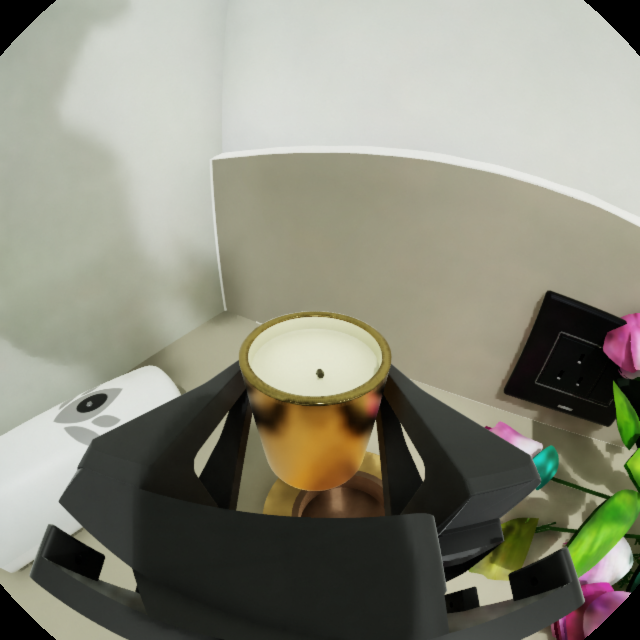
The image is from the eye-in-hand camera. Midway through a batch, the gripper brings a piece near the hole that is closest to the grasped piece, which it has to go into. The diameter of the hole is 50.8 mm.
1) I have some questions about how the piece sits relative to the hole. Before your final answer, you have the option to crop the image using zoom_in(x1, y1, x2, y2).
zoom_in(150, 310, 470, 630)
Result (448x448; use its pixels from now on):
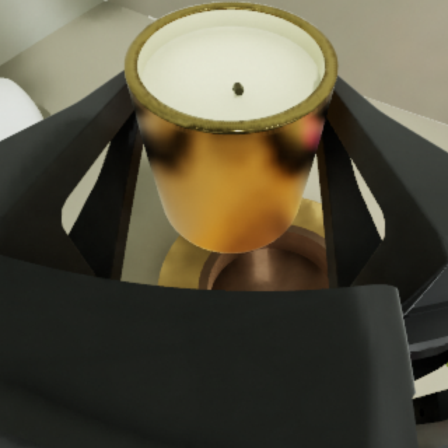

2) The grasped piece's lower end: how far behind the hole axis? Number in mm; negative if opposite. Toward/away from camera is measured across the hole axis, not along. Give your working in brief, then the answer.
Leading end at (231, 196), hole at (277, 287)
Gap along the axis ≈ 27.4 mm
Pushed straight in, it lands at (230, 231)
Its miss has a component of 50.0 px away from the viewer
Scale that way ≈ 2.27 px/mm
Offset = 50.0 / 2.27 = 22.0 mm
Answer: 22.0

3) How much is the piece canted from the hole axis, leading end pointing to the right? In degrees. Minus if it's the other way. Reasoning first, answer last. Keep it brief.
Leading end at (231, 196)
50 mm back along its center line: (231, 90)
If it were straight, that would be at (233, 92)
The difference has a component of 3.0 px to the left
At about 3.82 px/mm, that's 3.0 / 3.82 = 0.8 mm
Its back end leans asin(0.8 / 50) = 1° that way, so its leading end points to the right
Answer: 1

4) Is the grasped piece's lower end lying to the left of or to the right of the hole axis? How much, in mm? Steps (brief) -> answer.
Leading end at (231, 196), hole at (277, 287)
Gap along the axis ≈ 27.4 mm
Pushed straight in, it lands at (230, 231)
Its miss has a component of 55.0 px to the left
Scale that way ≈ 2.63 px/mm
Offset = 55.0 / 2.63 = 20.9 mm
Answer: Left, 20.9 mm
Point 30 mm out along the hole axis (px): (287, 256)
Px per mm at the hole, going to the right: 2.7
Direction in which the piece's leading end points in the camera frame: [-0.01, 0.86, 0.51]
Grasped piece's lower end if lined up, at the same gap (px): (286, 260)
